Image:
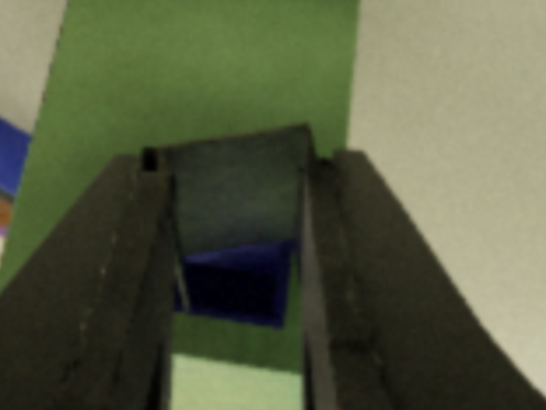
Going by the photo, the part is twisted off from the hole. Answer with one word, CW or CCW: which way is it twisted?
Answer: CCW
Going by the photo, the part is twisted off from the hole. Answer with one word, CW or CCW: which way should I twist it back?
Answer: CW
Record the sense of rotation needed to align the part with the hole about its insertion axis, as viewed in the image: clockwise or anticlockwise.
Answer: clockwise
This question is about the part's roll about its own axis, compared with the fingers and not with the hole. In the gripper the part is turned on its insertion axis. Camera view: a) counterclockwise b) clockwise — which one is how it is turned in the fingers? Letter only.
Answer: a
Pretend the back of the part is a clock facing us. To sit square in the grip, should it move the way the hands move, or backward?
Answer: It should move the way the hands move, 10°.
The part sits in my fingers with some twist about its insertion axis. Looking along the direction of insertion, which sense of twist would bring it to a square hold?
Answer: Clockwise
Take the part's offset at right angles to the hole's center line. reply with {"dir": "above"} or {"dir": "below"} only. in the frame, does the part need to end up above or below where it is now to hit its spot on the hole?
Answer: {"dir": "above"}
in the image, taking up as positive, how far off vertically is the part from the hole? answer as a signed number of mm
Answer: -2 mm
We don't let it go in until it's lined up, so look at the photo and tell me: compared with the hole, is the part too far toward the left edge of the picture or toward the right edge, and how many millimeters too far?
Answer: Toward the right edge, 4 mm
